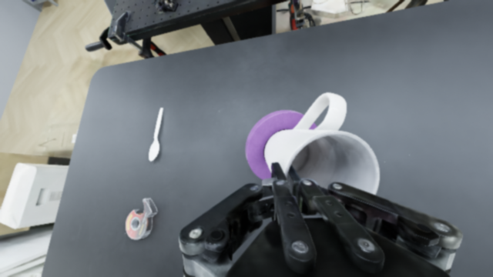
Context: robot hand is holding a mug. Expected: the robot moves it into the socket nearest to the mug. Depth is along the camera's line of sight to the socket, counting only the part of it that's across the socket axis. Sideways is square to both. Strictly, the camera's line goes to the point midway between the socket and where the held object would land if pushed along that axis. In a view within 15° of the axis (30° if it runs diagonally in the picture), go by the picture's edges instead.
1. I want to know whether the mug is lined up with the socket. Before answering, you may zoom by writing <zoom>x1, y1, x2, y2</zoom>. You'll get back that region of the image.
<zoom>180, 90, 340, 250</zoom>
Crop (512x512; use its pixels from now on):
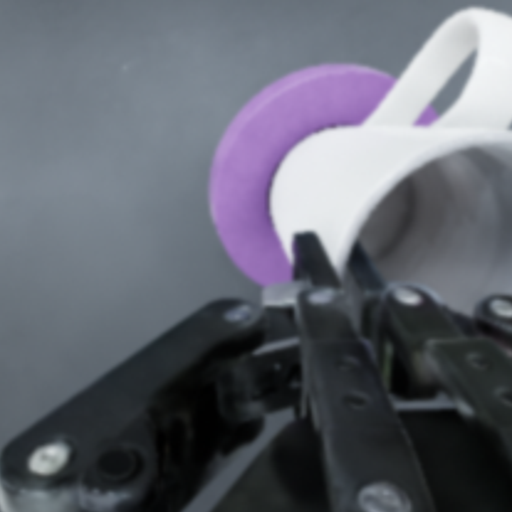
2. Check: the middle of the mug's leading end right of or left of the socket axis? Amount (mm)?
Left, 0.3 mm
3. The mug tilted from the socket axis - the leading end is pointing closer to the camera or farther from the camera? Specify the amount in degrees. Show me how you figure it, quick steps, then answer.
If it were straight, the mug would be seen about 33° from end-on
It's seen about 20° from end-on
Its tail end leans 33 - 20 = 13° closer to the camera, so its leading end points farther from the camera
=> Farther, 13°
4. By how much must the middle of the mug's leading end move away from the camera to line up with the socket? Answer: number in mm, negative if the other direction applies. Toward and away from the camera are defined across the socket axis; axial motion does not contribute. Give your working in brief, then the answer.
Leading end at (341, 199), socket at (336, 192)
Gap along the axis ≈ 12.0 mm
Pushed straight in, it lands at (332, 189)
Its miss has a component of 5.6 px closer to the camera
Scale that way ≈ 1.73 px/mm
Offset = 5.6 / 1.73 = 3.2 mm
=> 3.2
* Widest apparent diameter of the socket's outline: 145 px
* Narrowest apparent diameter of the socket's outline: 122 px
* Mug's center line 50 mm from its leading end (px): (380, 223)
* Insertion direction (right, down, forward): [-0.18, -0.34, 0.92]
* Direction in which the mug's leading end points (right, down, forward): [-0.08, -0.12, 0.99]
